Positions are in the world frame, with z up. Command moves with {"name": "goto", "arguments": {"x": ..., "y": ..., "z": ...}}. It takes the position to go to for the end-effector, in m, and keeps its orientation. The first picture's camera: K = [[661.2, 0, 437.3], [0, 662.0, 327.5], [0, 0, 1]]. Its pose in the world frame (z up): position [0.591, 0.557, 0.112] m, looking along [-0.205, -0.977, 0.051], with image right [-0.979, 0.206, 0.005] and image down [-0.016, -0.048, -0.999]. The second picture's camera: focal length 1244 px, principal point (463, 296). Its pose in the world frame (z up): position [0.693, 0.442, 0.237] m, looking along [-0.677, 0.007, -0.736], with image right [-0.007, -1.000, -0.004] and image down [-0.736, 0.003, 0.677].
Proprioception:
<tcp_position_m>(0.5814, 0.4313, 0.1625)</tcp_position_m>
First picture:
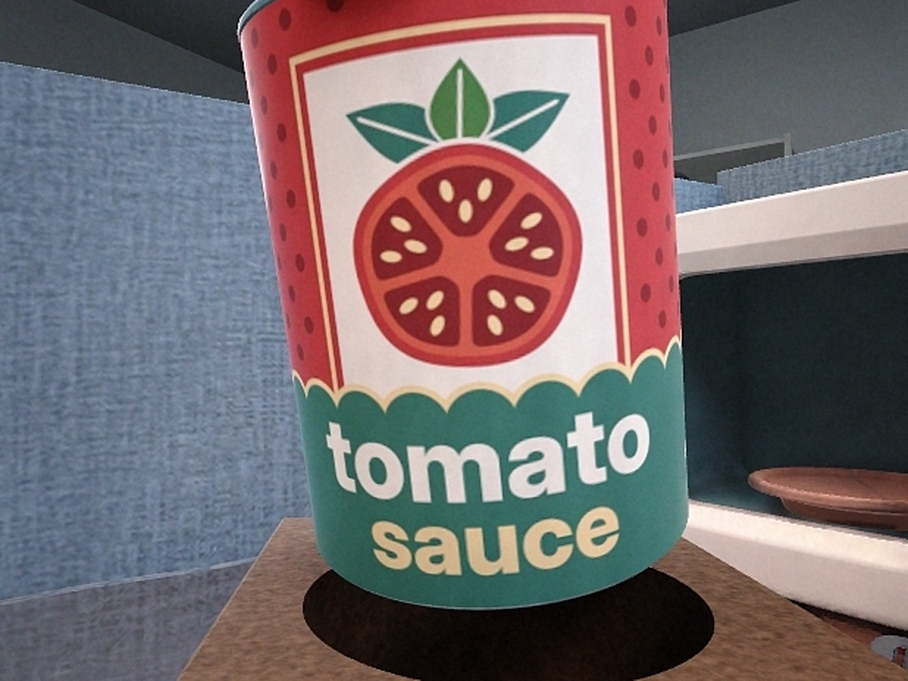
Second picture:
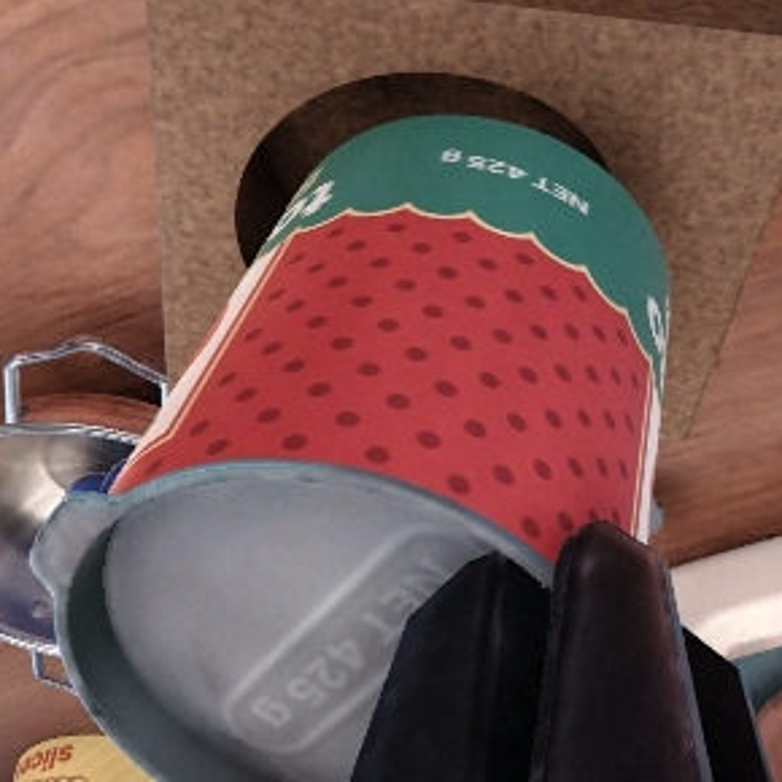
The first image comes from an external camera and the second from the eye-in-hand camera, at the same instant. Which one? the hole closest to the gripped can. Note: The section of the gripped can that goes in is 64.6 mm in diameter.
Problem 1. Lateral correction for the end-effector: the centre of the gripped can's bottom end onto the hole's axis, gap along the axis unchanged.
{"name": "goto", "arguments": {"x": 0.5827, "y": 0.4385, "z": 0.1625}}
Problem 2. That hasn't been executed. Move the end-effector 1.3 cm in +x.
{"name": "goto", "arguments": {"x": 0.5944, "y": 0.4313, "z": 0.1625}}
